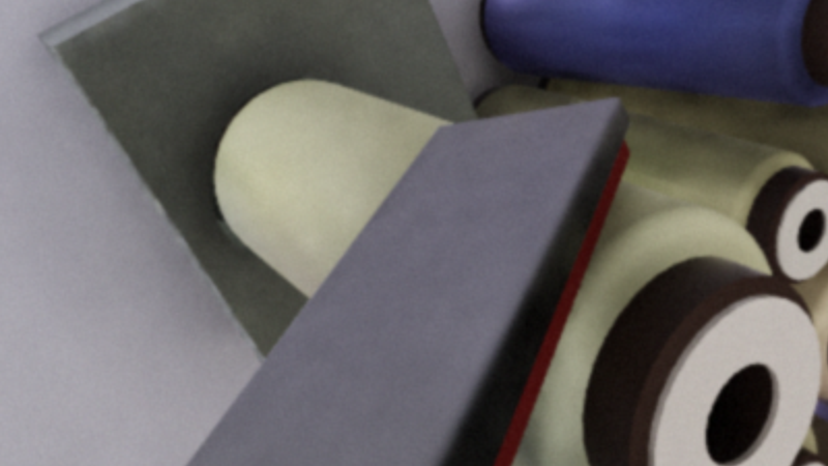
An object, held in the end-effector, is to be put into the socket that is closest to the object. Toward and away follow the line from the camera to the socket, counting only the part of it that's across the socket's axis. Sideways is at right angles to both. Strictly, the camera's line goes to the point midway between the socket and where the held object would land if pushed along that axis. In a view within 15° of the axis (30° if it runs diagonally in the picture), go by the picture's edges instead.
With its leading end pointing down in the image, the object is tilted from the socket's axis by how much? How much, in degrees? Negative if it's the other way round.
1

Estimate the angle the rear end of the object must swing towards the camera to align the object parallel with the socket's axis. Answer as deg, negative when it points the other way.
-1

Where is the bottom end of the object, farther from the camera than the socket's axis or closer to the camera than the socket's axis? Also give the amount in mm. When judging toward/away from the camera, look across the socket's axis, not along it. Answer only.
5.8 mm closer

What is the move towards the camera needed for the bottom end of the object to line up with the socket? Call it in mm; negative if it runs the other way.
-5.8

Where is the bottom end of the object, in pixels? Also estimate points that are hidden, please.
[295, 166]

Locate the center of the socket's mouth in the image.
[304, 174]

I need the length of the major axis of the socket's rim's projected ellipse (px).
193

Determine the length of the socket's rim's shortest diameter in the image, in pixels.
175

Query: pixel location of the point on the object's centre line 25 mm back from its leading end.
[338, 189]

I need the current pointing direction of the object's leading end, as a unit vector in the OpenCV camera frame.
[-0.47, -0.19, 0.86]

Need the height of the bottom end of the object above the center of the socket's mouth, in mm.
5.4

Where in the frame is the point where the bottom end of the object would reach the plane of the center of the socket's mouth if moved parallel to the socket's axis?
[287, 161]

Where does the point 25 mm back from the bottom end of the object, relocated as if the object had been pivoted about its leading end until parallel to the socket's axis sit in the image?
[339, 190]
